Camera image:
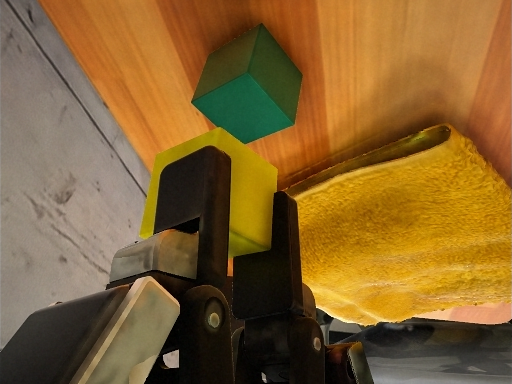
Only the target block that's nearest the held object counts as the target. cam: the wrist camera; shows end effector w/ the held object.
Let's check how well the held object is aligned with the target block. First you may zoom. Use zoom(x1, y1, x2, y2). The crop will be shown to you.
zoom(100, 10, 360, 270)
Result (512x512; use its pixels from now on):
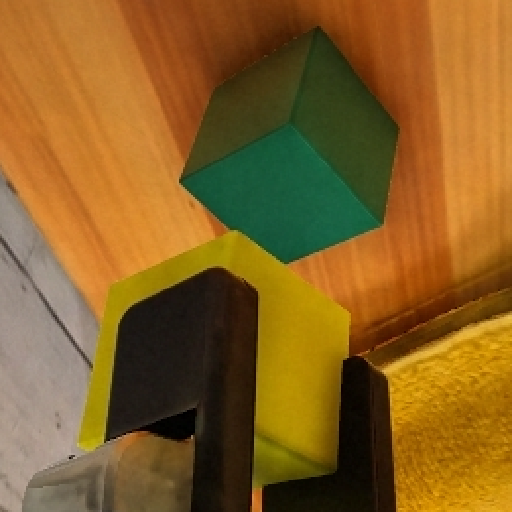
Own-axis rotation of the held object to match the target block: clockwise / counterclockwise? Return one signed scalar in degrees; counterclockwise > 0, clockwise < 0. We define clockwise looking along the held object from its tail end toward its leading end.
+1
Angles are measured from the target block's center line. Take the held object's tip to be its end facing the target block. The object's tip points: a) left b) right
a
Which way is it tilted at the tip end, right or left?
left
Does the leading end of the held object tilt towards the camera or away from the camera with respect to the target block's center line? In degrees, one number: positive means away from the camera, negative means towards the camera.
-5
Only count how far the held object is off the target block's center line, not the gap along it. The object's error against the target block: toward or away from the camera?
Toward
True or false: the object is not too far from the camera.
True
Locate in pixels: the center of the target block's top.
[280, 205]
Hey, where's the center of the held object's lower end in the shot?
[231, 297]
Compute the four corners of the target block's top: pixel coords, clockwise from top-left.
[175, 183], [291, 122], [385, 228], [272, 272]
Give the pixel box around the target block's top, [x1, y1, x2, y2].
[175, 122, 385, 272]
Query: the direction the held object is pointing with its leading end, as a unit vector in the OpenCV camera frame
[0.07, -0.89, 0.45]
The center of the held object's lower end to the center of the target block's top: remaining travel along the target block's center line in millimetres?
28 mm
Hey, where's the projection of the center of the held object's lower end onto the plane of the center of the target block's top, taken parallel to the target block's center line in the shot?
[265, 180]
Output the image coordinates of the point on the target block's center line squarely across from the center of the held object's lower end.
[249, 321]
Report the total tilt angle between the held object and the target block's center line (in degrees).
9
